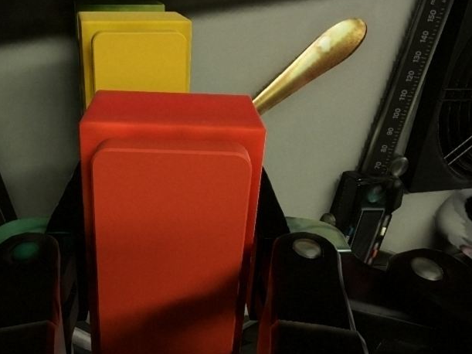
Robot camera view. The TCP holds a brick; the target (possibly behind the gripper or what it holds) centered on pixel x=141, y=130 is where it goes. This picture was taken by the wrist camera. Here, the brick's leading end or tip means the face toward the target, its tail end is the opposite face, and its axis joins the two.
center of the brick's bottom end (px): (170, 221)
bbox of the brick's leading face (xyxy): [96, 88, 250, 324]
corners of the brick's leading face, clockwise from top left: (96, 88), (250, 94), (227, 324), (105, 323)
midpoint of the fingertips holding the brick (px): (170, 186)
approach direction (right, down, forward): [-0.27, -0.39, 0.88]
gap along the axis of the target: 39 mm
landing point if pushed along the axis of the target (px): (142, 153)
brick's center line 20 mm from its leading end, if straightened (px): (192, 277)
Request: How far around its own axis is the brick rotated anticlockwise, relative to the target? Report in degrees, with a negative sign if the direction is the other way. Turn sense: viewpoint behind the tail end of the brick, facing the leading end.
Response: 0
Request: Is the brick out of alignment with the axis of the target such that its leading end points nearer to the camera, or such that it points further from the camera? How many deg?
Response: further, 5 degrees
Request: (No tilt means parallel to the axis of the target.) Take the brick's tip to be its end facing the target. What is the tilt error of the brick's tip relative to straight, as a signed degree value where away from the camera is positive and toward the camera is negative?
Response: +5°
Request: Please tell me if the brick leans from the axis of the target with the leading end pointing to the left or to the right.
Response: right
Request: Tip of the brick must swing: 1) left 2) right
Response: 1
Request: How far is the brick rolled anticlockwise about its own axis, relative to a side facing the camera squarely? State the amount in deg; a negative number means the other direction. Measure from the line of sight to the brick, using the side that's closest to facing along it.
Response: 0
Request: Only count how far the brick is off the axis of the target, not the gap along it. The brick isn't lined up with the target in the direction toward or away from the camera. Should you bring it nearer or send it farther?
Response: Nearer
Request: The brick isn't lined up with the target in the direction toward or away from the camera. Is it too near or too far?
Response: Too far
